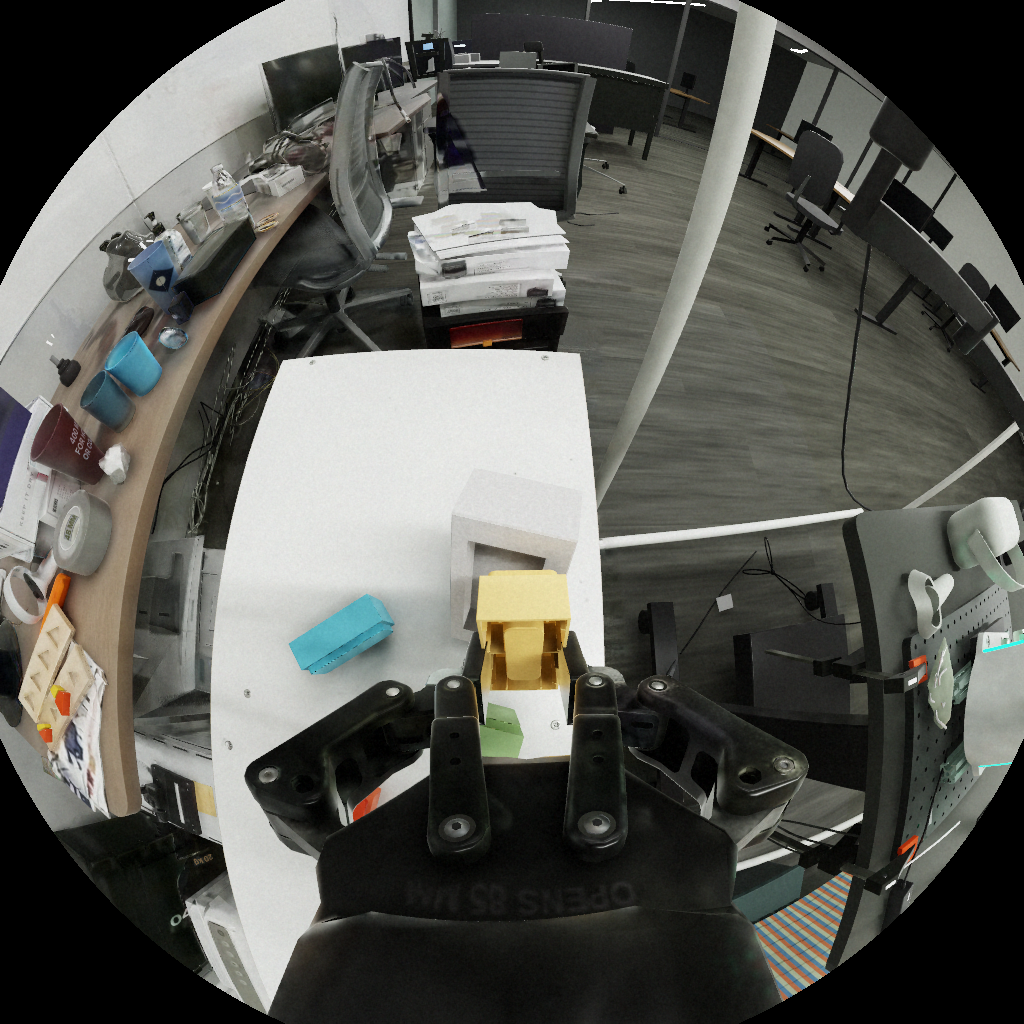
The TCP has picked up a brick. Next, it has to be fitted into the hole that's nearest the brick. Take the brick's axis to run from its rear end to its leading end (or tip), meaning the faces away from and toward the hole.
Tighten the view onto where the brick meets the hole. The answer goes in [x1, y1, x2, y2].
[460, 460, 690, 690]
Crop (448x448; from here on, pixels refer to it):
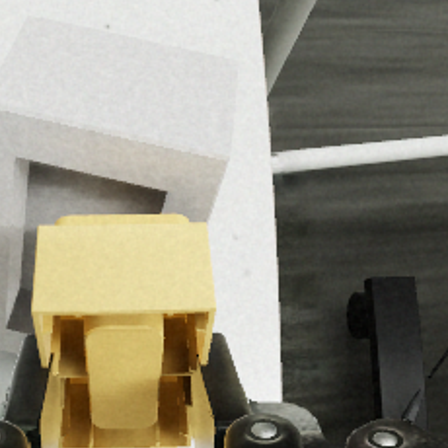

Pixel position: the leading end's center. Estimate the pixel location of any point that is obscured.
(122, 297)

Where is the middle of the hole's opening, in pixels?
(76, 271)

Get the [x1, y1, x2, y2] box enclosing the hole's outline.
[5, 156, 171, 357]

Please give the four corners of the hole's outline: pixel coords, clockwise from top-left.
(14, 156), (171, 192), (124, 357), (5, 328)

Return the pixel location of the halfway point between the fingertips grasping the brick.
(123, 370)

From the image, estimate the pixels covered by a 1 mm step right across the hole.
4.3

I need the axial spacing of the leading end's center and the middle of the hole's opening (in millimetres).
6.2 mm

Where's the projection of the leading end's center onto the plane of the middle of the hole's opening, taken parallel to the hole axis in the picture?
(127, 275)

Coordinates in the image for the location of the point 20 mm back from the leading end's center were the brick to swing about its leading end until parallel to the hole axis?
(105, 372)

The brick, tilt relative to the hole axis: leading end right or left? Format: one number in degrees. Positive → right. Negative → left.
-11.4

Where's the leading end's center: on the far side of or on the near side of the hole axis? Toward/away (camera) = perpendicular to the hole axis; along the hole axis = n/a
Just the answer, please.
Near side

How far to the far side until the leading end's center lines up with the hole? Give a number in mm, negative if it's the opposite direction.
2.9

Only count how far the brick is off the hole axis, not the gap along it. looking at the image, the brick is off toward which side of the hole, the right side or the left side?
the right side

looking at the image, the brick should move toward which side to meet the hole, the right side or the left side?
the left side

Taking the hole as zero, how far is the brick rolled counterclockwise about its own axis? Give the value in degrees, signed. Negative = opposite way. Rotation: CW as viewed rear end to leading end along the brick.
8.3

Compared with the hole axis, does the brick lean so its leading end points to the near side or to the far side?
Near side
